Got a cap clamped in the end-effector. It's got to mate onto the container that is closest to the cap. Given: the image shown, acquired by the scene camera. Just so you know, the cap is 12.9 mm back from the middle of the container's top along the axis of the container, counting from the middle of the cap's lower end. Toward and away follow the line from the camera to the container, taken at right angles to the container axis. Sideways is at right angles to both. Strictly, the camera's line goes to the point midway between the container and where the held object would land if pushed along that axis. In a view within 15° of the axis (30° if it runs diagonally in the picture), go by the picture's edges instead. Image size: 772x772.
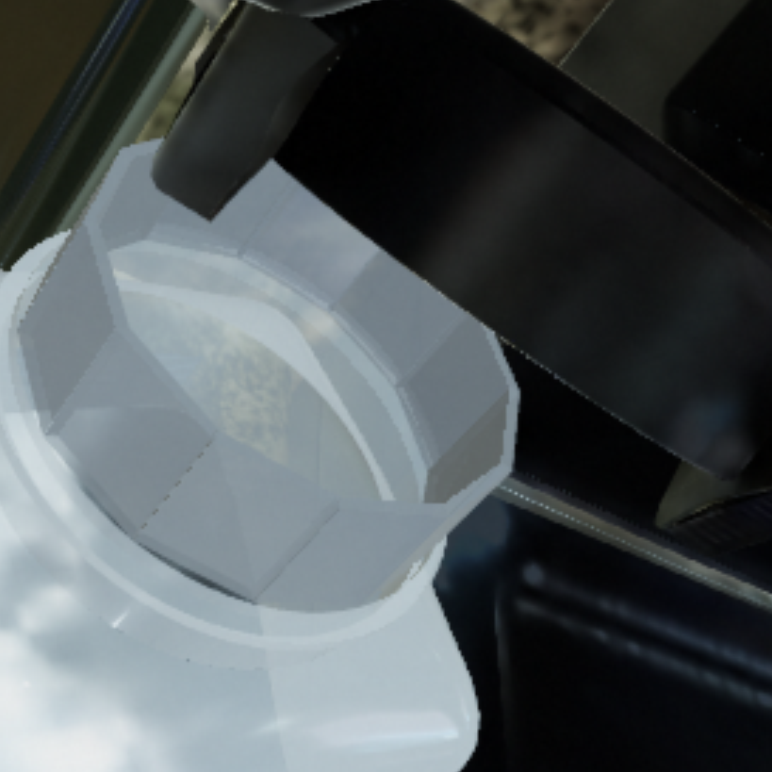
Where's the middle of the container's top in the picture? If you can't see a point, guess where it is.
[321, 312]
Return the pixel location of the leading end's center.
[497, 311]
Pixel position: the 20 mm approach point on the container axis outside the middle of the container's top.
[433, 172]
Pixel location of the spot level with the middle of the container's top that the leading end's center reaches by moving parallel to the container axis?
[423, 393]
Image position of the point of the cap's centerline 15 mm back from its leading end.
[590, 180]
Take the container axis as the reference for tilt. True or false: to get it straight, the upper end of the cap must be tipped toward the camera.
True
